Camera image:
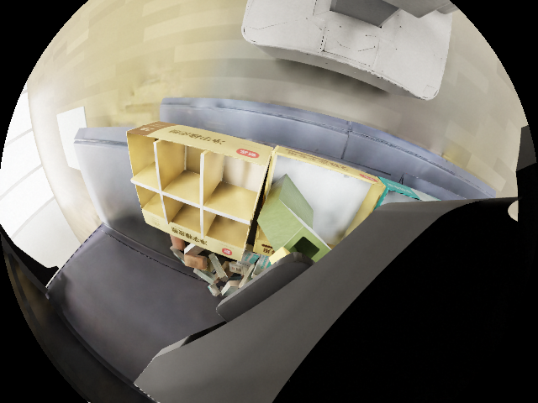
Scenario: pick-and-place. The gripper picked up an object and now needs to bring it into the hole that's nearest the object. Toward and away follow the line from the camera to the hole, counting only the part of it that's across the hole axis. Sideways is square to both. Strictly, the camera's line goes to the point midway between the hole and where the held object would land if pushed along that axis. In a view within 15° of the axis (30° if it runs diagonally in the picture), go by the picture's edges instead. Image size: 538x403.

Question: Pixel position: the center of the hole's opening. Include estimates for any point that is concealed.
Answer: (305, 250)
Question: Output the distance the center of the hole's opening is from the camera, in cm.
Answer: 15.5 cm
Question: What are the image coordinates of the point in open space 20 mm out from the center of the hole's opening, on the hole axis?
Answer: (317, 266)
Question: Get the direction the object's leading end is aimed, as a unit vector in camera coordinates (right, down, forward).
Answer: [-0.25, -0.37, 0.89]
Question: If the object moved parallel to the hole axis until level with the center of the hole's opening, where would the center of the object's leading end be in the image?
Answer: (283, 257)
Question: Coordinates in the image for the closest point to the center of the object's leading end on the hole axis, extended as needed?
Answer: (306, 252)
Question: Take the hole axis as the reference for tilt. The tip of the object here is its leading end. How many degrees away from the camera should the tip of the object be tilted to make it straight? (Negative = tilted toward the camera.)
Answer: -7°
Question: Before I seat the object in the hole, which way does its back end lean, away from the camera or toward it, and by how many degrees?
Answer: Toward the camera, by 7 degrees.
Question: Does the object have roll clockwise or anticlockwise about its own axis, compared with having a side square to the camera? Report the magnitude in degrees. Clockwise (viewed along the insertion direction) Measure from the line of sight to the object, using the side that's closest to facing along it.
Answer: Anticlockwise, 18°
